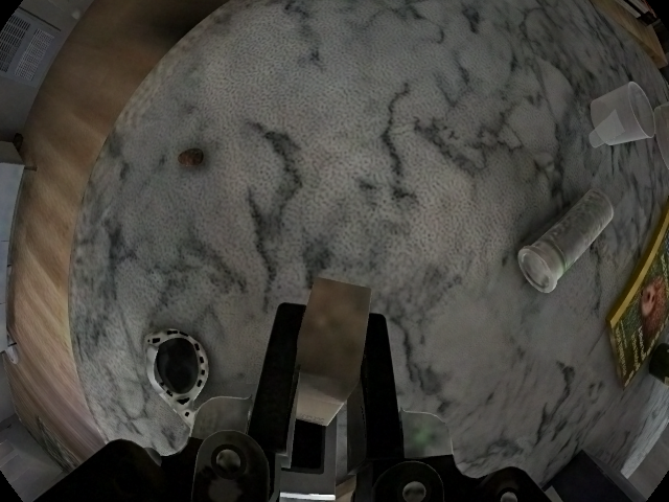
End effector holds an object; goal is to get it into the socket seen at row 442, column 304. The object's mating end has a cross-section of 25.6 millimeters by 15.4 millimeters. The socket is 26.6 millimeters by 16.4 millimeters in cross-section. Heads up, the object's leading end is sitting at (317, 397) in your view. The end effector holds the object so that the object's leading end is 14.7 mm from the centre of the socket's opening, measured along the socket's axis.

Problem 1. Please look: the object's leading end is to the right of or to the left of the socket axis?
Right
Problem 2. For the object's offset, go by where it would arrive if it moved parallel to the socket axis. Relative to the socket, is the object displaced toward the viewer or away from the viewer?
Away from the viewer
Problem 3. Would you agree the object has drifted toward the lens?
No
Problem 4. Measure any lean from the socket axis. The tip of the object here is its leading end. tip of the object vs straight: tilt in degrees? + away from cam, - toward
+13°
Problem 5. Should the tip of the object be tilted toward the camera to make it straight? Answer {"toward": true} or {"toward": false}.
{"toward": true}
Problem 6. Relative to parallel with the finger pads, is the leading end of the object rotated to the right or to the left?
Right
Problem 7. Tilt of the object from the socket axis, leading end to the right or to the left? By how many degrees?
1° left
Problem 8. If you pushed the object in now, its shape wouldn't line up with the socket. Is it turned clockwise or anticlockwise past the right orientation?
It's turned clockwise past it.
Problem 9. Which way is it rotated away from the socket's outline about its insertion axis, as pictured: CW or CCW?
CW
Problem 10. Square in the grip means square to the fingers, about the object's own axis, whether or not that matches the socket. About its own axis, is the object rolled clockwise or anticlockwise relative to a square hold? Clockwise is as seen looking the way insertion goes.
Clockwise
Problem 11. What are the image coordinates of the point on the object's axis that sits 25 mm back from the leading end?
(318, 384)
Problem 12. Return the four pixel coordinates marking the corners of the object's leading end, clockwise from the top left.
(307, 370), (338, 376), (327, 426), (295, 419)
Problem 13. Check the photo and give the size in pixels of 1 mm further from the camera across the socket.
1.9
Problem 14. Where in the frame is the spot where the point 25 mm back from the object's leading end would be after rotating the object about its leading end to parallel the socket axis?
(314, 371)
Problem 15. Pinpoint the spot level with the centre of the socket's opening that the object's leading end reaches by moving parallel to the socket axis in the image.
(318, 409)
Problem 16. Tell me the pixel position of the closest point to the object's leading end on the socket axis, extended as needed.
(301, 433)
